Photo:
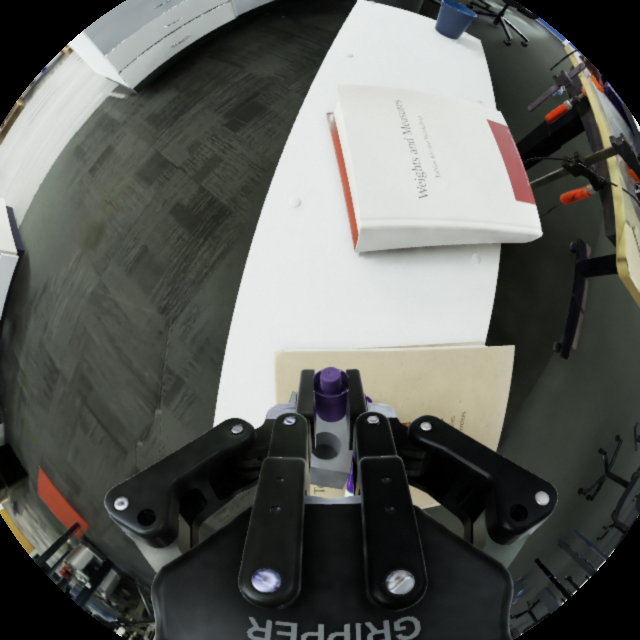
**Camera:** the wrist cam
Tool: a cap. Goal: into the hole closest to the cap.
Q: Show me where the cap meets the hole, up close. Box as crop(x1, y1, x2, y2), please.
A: crop(260, 350, 400, 490)
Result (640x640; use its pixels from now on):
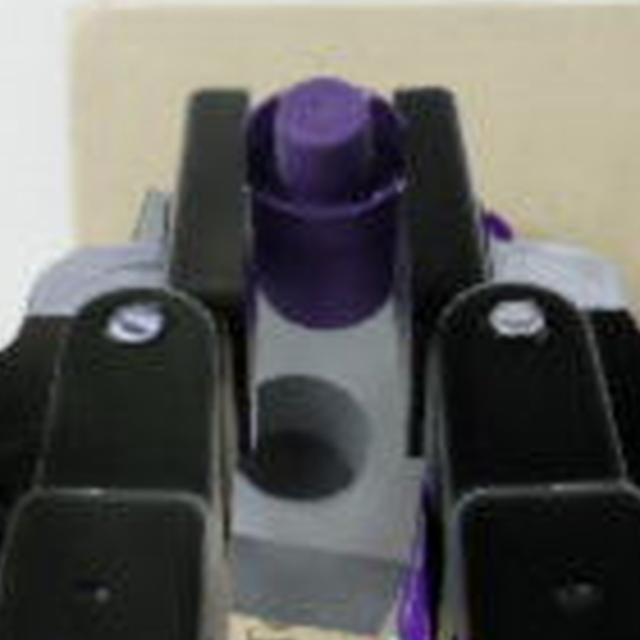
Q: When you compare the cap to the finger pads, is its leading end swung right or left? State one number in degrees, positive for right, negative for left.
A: 1
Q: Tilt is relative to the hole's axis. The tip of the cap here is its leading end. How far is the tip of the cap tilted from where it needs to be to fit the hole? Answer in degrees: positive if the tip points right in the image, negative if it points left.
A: +6°
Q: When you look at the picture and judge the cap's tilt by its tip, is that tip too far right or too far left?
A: The tip is too far right.
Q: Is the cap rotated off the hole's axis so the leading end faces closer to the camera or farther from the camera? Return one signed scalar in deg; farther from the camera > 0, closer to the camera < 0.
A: 1
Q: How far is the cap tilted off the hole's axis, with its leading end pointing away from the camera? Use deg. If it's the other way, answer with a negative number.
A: 1
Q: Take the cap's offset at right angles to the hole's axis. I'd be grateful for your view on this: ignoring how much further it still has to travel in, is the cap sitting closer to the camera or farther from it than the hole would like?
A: farther
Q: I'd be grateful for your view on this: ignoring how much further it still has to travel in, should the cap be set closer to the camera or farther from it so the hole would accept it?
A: closer
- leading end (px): (327, 274)
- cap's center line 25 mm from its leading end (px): (324, 134)
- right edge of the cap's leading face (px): (396, 281)
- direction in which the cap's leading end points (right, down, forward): [0.04, 0.81, 0.58]
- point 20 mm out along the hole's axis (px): (313, 362)
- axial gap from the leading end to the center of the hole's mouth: 30.8 mm
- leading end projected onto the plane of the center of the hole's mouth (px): (304, 401)
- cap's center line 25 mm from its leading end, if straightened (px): (351, 132)
